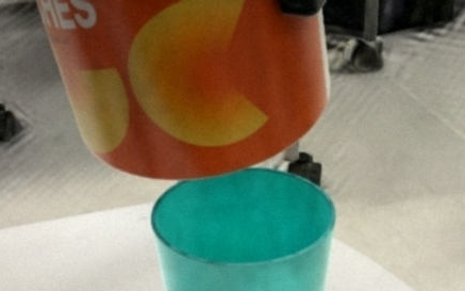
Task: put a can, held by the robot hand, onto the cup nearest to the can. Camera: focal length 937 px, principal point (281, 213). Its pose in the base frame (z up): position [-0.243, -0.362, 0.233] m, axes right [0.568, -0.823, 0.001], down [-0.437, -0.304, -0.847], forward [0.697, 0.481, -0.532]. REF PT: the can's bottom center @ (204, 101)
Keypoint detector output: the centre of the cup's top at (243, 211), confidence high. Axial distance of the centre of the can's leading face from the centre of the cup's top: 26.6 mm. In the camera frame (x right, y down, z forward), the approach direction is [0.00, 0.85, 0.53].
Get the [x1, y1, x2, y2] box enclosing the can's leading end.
[80, 34, 330, 183]
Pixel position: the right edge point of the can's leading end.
(329, 83)
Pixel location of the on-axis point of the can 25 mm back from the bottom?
(186, 16)
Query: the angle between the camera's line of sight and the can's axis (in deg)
56°
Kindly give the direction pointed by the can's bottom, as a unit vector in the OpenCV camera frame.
[0.13, 0.74, 0.66]
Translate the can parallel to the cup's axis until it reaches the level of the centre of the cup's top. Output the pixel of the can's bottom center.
(209, 190)
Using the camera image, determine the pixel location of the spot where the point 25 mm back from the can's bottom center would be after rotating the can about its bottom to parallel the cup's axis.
(200, 8)
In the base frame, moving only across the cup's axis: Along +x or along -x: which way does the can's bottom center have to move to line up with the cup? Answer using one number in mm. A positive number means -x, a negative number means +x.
3
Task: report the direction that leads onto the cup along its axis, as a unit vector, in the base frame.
[0.00, 0.00, -1.00]
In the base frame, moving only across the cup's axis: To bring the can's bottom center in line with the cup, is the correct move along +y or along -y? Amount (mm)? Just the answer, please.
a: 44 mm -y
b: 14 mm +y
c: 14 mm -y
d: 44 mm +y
c
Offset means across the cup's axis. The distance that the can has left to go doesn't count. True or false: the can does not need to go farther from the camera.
True
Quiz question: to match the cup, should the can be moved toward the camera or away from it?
Toward it
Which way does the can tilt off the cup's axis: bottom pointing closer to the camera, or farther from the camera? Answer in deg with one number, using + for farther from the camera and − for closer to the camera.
9
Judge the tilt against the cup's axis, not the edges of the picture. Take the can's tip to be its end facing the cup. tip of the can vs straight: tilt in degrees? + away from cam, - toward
+9°
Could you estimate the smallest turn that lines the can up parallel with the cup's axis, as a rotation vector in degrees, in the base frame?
[1, 12, 0]
